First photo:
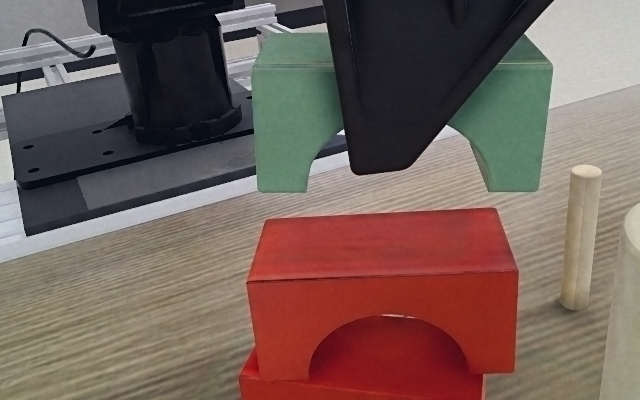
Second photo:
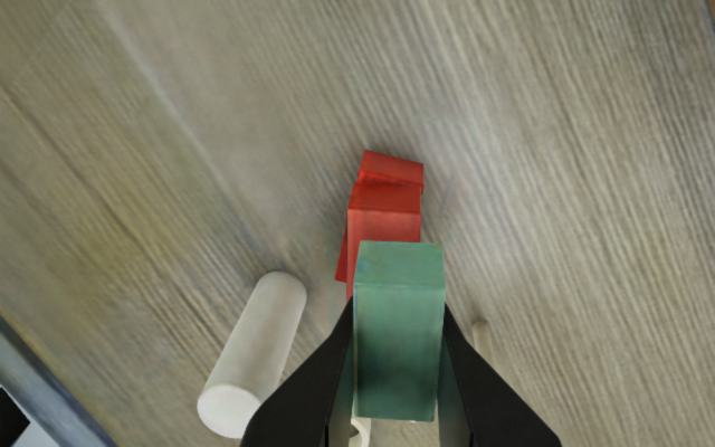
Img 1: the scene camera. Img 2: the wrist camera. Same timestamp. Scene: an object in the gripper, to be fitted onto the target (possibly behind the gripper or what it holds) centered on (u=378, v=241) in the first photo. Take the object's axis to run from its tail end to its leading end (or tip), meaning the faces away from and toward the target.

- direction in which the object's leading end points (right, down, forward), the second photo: [0.09, -0.47, 0.88]
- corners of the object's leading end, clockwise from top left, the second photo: x=360, y=239, x=442, y=242, x=432, y=369, x=360, y=365
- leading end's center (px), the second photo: x=398, y=308
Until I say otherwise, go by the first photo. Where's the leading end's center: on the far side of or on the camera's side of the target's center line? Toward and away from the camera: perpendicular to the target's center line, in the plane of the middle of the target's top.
far side
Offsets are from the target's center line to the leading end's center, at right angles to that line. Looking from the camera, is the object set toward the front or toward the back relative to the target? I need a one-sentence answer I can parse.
It is set toward the back.
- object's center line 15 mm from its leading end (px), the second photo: x=397, y=333
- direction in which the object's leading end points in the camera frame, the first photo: [0.03, 0.89, 0.45]
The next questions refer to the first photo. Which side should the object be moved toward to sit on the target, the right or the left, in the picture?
left
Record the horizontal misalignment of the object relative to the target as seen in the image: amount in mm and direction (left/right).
4 mm right
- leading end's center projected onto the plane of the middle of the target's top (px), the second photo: x=399, y=286
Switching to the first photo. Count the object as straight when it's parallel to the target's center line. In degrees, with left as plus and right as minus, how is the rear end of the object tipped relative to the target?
-3°
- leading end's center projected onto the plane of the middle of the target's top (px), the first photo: x=396, y=225
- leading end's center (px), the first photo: x=393, y=166
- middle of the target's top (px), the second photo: x=381, y=276
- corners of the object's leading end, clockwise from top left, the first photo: x=272, y=143, x=511, y=141, x=539, y=193, x=257, y=194
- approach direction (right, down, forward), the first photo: [0.09, 0.89, 0.45]
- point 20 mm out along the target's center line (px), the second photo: x=378, y=303
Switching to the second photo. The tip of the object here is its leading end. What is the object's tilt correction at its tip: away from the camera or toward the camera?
The tip needs 3° away from the camera.
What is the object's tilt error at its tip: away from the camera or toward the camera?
The tip is off by 3° toward the camera.
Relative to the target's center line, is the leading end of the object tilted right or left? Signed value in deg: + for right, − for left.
-1
